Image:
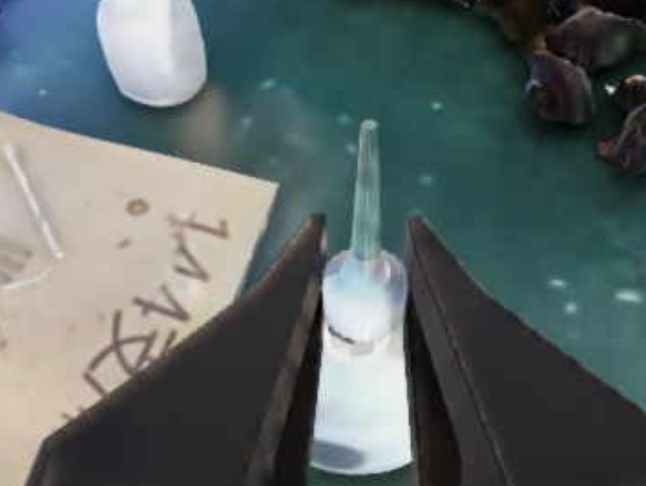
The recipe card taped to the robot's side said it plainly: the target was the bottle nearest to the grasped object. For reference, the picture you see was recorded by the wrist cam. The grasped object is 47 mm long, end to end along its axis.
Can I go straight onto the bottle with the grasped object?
No. Tilt the grasped object's upper end 6° towards the camera, pivoting on its bottom. Move the grasped object 1.9 mm left. Then push it straight on.
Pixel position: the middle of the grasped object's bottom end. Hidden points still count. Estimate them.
(364, 307)
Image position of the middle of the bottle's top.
(354, 316)
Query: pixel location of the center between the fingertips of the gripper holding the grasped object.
(365, 238)
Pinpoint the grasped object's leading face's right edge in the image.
(406, 306)
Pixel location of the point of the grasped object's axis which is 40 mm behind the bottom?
(368, 158)
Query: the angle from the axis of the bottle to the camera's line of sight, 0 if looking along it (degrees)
26°
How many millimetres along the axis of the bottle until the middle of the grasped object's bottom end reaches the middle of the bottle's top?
3.1 mm
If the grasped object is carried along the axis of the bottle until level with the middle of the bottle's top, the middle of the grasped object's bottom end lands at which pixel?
(364, 314)
